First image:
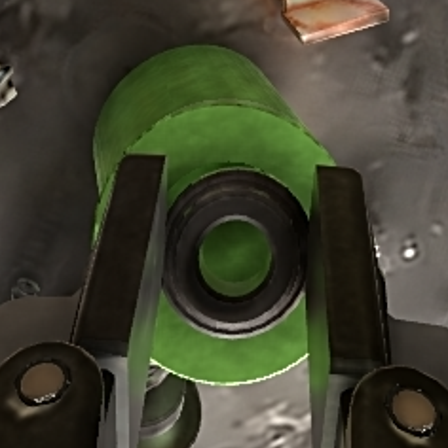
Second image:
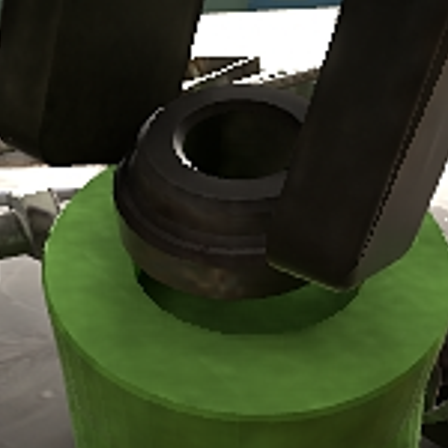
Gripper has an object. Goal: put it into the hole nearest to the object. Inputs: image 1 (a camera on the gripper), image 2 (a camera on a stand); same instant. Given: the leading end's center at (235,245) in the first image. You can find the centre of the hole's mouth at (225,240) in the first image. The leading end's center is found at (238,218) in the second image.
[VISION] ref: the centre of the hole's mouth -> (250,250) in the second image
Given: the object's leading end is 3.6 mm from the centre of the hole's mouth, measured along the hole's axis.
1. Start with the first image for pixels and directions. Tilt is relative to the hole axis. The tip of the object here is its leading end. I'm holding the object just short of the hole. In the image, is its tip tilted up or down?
Down
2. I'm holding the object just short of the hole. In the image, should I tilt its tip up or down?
Up
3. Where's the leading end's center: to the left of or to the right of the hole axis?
right
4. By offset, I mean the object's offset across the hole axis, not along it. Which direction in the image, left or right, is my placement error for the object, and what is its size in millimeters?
Right, 1.7 mm
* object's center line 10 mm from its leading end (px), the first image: (234,257)
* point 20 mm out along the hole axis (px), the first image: (222,273)
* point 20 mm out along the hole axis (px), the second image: (263,76)
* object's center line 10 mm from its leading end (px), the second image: (239,138)
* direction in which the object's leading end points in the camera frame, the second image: [0.01, 0.56, 0.83]
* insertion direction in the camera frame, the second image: [-0.02, 0.60, 0.80]
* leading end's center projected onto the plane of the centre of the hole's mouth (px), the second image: (236,244)
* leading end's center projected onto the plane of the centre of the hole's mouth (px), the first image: (235,240)
